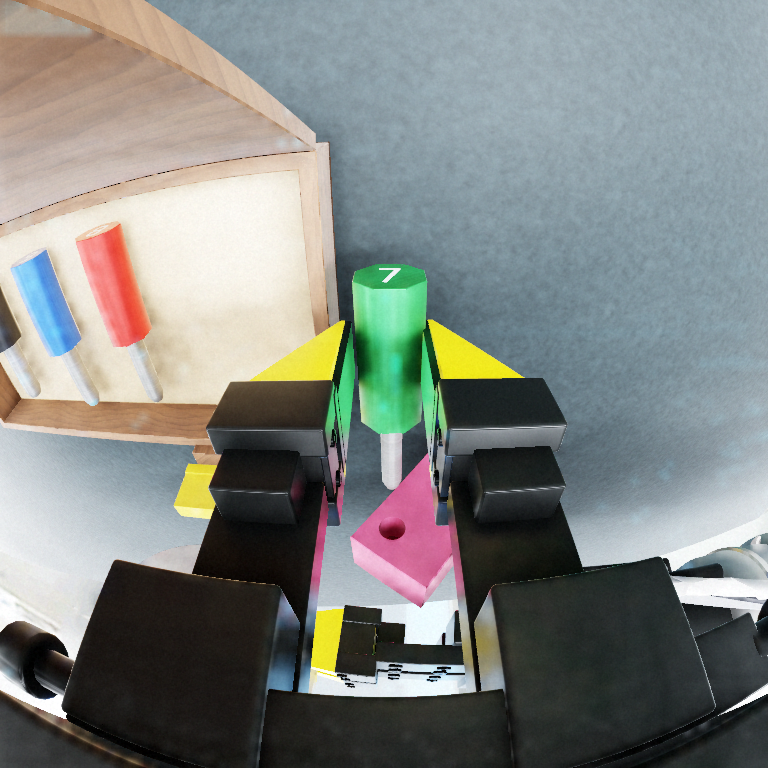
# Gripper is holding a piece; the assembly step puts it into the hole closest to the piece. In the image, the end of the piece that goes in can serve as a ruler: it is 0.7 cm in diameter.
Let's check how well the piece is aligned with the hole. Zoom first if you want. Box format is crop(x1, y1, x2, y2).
crop(310, 400, 470, 560)
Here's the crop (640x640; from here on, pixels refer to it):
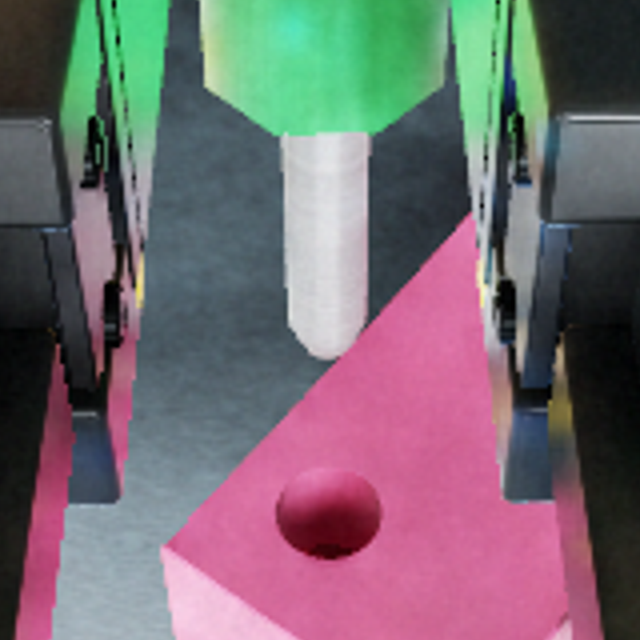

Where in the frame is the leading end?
(327, 342)

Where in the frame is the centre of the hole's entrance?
(328, 512)

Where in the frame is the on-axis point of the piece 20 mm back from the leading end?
(326, 192)

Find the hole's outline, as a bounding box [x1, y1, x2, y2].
[275, 467, 382, 559]

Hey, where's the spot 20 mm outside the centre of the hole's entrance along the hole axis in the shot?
(331, 405)

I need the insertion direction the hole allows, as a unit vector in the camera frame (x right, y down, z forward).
[0.00, 0.76, 0.65]

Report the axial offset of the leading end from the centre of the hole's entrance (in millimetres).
17

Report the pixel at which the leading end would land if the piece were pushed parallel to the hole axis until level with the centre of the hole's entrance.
(325, 436)

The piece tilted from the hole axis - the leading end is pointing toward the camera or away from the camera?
toward

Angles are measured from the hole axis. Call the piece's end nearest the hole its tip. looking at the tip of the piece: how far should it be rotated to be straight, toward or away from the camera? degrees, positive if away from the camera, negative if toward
+4°

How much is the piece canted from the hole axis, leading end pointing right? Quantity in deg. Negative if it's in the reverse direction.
1

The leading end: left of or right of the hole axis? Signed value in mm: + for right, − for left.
-1

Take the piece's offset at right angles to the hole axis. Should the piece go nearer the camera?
Yes

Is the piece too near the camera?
No
